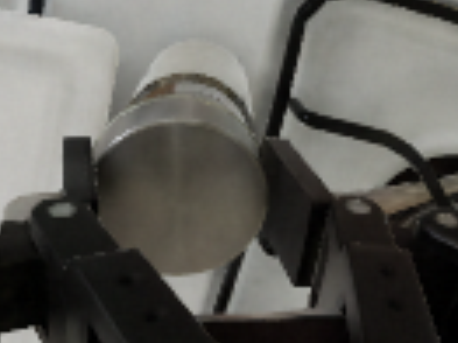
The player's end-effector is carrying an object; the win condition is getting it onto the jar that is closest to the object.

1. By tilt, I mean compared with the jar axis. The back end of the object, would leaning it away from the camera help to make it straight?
No
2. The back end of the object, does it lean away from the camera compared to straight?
Yes
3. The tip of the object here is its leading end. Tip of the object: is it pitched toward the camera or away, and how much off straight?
Toward, 8°
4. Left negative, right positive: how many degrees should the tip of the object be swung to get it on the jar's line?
7°
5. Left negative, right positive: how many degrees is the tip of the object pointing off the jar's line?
-7°
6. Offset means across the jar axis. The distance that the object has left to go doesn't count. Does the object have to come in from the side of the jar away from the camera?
No
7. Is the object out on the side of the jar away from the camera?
No
